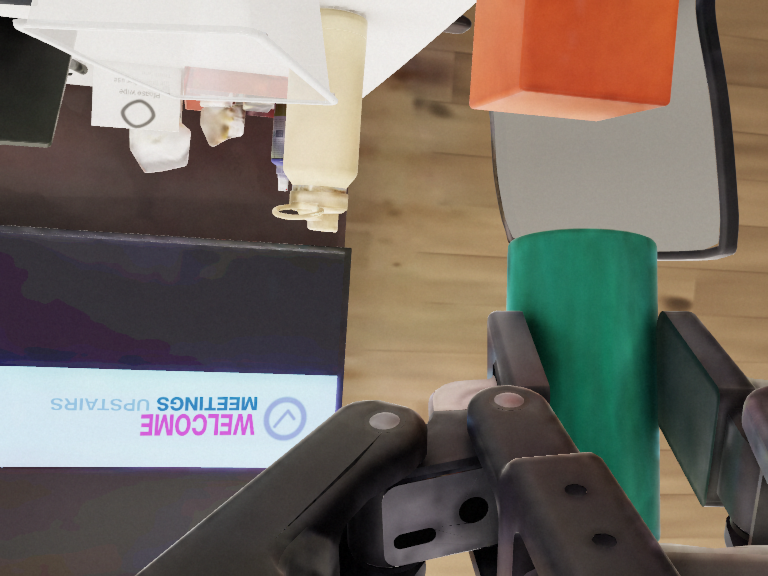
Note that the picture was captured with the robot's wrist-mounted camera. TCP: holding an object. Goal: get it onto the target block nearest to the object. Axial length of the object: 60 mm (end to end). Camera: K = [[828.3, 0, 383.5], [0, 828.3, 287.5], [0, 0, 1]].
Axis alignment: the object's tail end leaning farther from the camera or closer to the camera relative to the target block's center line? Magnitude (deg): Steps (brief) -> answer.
If it were straight, the object would be seen about 90° from end-on
It's seen about 78° from end-on
Its tail end leans 90 - 78 = 12° closer to the camera, so its leading end points farther from the camera
Final answer: closer, 12°

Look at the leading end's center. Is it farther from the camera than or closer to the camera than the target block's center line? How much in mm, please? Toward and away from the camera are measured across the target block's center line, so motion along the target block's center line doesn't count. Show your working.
Leading end at [580, 243], target block at [562, 108]
Gap along the axis ≈ 26.2 mm
Pushed straight on, it lands at [590, 118]
Its miss has a component of 9.1 px farther from the camera
Scale that way ≈ 0.75 px/mm
Offset = 9.1 / 0.75 = 12.1 mm
Final answer: farther, 12.1 mm

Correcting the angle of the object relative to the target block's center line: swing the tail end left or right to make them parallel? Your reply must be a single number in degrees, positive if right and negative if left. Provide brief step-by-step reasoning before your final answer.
Leading end at [580, 243]
30 mm back along its center line: [580, 385]
If it were straight, that would be at [569, 383]
The difference has a component of 10.3 px right
At about 4.89 px/mm, that's 10.3 / 4.89 = 2.1 mm
Its tail end leans asin(2.1 / 30) = 4° that way, so its leading end points left
Final answer: -4

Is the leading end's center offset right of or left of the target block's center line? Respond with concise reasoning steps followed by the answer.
Leading end at [580, 243], target block at [562, 108]
Gap along the axis ≈ 26.2 mm
Pushed straight on, it lands at [590, 118]
Its miss has a component of 28.7 px right
Scale that way ≈ 5.03 px/mm
Offset = 28.7 / 5.03 = 5.7 mm
Final answer: right

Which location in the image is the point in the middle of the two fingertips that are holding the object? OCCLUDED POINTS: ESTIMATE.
[584, 354]

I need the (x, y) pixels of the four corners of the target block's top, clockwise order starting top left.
[467, 110], [518, 89], [672, 106], [598, 123]

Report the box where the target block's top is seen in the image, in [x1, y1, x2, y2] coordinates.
[467, 89, 672, 123]

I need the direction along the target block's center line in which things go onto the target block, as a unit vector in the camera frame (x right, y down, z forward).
[0.06, -1.00, -0.07]

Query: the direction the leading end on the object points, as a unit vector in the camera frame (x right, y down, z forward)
[0.04, -0.99, 0.16]

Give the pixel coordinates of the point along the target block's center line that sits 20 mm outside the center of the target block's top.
[554, 210]

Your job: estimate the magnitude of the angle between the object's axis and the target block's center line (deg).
13°
